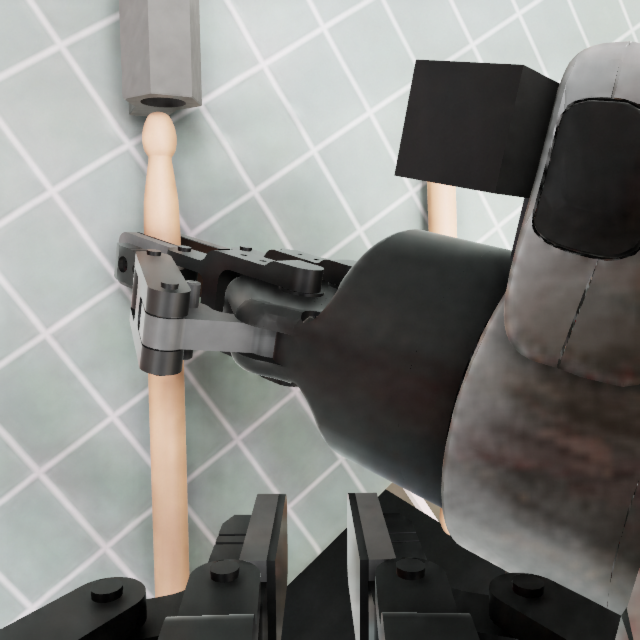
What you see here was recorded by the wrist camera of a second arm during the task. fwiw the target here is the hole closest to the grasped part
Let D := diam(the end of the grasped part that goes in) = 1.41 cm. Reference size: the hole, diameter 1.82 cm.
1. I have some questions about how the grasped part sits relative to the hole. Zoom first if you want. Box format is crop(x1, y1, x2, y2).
crop(70, 50, 250, 230)
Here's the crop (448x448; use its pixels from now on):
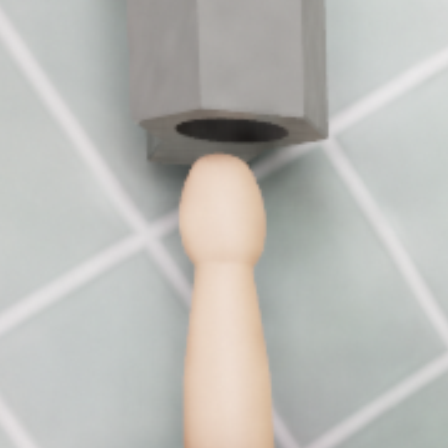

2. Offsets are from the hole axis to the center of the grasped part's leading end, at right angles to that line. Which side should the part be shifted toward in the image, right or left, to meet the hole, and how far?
Right, 2 mm

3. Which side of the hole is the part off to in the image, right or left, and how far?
Left, 2 mm

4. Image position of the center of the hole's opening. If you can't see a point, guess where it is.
(232, 131)

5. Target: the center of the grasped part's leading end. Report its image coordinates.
(220, 155)

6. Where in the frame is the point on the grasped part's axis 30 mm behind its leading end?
(226, 339)

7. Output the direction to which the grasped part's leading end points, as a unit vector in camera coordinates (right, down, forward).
[0.00, -0.99, -0.11]

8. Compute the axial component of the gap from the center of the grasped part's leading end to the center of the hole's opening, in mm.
3 mm

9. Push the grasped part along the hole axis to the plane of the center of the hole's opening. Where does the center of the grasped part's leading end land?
(220, 133)
